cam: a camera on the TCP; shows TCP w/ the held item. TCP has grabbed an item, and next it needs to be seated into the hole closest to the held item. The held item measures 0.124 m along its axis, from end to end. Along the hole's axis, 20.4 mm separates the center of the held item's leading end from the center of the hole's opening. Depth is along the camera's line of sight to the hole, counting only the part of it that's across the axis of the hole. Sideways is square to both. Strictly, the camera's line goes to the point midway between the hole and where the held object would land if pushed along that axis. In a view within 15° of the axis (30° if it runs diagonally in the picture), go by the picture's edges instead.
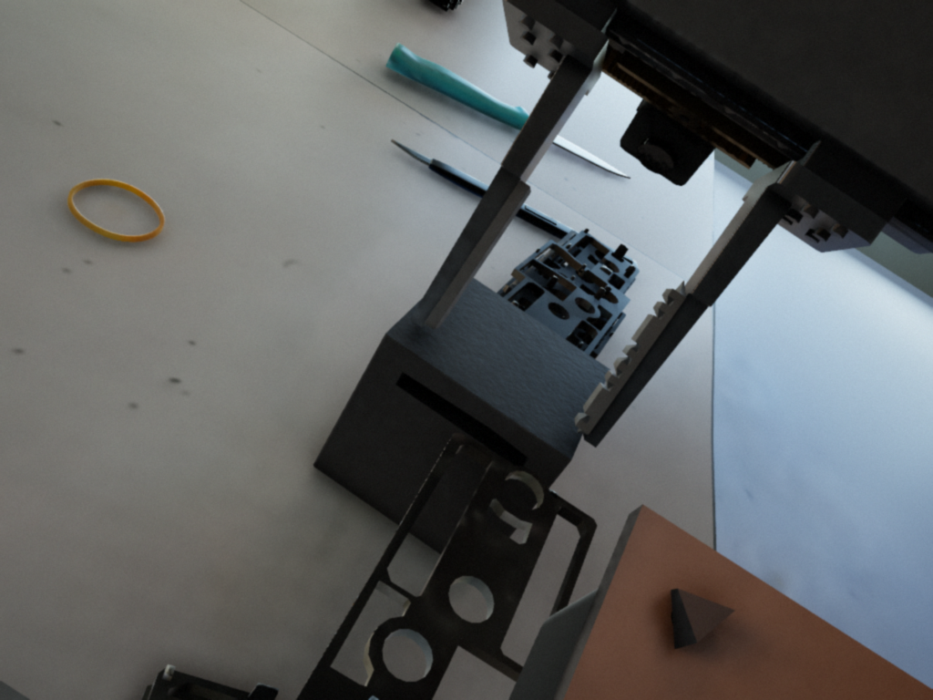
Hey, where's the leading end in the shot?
x=526, y=472

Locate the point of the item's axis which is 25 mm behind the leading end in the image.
x=487, y=554

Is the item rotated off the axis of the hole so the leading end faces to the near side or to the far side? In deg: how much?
12 deg to the near side

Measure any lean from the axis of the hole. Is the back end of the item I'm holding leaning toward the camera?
No.

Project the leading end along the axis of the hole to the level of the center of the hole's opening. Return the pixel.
x=548, y=429

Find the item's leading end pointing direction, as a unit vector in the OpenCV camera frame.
[0.38, -0.58, 0.72]

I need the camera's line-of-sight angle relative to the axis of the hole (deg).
36

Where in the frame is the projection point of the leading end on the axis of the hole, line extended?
x=433, y=461

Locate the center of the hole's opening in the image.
x=462, y=419

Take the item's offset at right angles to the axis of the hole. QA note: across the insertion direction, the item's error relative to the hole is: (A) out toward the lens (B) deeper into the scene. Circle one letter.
A

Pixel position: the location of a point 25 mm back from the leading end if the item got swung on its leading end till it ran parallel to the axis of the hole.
x=493, y=538
